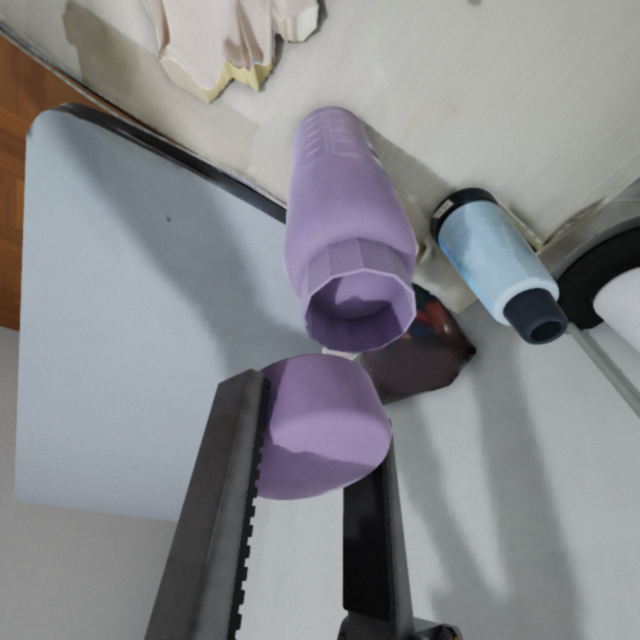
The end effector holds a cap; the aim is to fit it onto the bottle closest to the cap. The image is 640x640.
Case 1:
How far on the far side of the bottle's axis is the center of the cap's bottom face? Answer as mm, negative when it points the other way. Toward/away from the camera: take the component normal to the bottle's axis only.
15.2

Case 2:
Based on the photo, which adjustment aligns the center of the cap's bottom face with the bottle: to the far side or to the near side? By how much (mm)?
near side, 15.2 mm

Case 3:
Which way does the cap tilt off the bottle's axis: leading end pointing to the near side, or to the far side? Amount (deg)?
far side, 2 deg

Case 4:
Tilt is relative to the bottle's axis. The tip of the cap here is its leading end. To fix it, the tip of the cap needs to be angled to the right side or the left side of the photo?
It needs to be angled to the right side.

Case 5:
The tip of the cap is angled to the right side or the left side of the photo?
It is angled to the left side.
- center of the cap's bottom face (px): [303, 401]
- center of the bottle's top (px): [359, 316]
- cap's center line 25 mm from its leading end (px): [317, 461]
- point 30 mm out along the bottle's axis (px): [368, 372]
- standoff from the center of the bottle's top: 30.6 mm
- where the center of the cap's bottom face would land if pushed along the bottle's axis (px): [304, 343]
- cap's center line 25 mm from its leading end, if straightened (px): [303, 464]
